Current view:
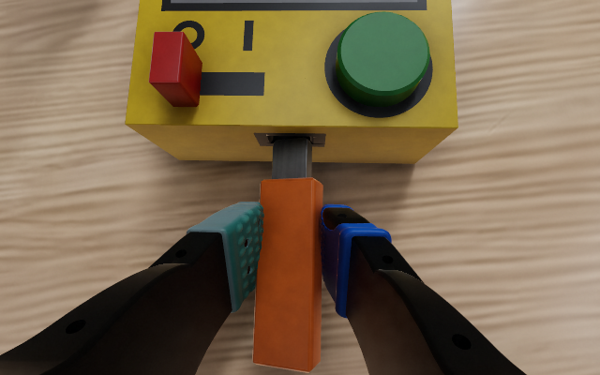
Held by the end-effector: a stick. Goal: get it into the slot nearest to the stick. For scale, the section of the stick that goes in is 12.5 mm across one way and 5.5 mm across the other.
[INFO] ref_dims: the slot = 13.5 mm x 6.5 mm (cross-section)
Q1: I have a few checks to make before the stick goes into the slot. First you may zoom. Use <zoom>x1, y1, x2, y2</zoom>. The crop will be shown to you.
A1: <zoom>210, 80, 390, 260</zoom>
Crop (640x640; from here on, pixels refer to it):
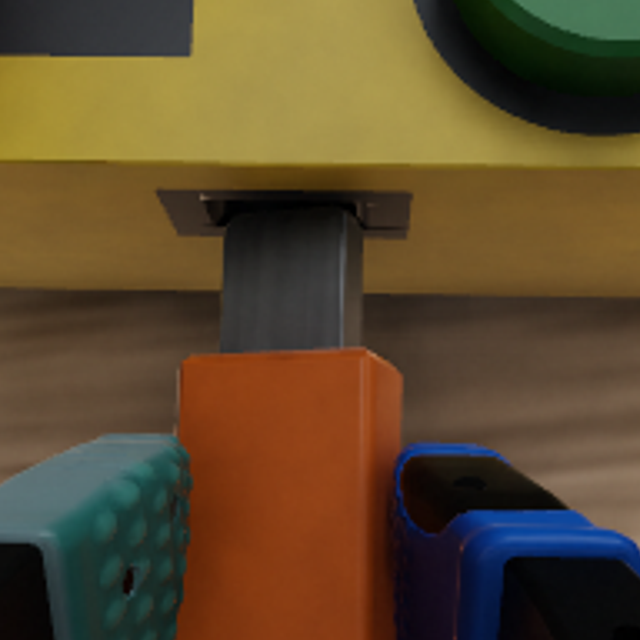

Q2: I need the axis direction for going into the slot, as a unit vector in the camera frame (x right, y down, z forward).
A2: [0.02, -0.98, 0.17]

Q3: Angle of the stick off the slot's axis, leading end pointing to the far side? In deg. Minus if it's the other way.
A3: -1

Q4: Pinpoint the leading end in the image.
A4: (294, 215)

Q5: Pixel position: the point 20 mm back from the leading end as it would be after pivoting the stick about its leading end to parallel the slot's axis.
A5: (288, 420)

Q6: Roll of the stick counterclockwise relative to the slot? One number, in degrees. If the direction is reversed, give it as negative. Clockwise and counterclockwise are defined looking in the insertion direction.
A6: 19

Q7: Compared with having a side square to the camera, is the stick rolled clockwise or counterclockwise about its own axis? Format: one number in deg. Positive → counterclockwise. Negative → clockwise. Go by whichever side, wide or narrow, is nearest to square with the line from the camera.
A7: 22

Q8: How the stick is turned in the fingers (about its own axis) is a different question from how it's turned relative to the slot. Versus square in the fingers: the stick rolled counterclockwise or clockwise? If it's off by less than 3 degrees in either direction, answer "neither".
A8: Counterclockwise

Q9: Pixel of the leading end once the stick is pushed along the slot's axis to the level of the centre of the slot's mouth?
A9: (294, 207)

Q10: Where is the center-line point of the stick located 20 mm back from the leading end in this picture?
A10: (288, 421)

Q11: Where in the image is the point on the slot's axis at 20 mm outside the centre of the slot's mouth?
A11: (281, 415)
